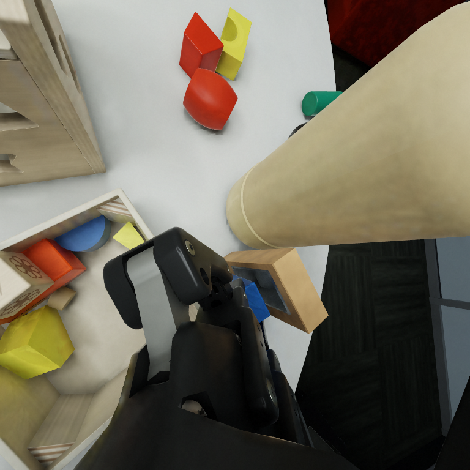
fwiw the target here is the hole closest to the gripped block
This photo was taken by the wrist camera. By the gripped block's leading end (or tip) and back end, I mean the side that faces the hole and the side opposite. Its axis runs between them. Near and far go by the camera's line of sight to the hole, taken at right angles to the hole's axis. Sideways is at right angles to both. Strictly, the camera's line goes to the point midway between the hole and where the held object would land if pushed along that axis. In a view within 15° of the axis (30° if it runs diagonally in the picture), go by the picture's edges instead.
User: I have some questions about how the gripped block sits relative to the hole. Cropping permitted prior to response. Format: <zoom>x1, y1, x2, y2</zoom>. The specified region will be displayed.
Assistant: <zoom>210, 240, 320, 350</zoom>
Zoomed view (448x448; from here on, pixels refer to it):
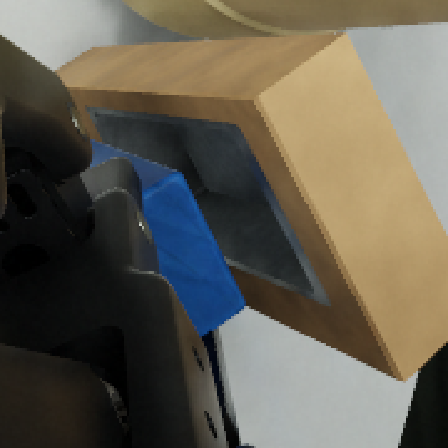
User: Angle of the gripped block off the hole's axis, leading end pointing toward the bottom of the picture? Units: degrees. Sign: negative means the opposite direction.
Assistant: 4.1
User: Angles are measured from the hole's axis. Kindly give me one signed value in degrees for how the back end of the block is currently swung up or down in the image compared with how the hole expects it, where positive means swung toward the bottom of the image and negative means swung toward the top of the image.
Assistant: -4.1°
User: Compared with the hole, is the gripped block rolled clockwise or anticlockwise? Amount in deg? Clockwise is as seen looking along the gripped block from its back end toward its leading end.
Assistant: 2.1° anticlockwise
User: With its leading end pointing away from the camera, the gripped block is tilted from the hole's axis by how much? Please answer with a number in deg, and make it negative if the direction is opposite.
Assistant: -4.5
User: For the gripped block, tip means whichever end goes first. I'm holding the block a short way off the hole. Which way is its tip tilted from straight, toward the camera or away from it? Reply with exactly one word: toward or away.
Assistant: toward
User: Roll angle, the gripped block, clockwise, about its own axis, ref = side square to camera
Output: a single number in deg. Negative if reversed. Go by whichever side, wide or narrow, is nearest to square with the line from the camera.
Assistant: 19.1
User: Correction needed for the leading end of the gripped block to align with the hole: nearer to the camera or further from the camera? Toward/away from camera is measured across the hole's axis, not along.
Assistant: Nearer
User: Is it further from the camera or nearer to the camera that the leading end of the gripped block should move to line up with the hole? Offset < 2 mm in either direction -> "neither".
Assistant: Nearer
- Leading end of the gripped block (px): (158,209)
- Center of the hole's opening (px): (186,189)
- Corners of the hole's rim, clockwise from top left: (92,112), (232,132), (316,294), (154,228)
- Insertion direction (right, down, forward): [0.80, -0.46, 0.38]
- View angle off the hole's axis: 70.5°
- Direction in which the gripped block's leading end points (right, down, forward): [0.85, -0.44, 0.29]
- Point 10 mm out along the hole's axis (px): (149,216)
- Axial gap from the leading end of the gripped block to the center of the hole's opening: 4.5 mm
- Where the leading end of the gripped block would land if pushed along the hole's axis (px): (174,197)
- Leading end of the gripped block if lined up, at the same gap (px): (170,201)
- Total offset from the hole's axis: 9.6 mm
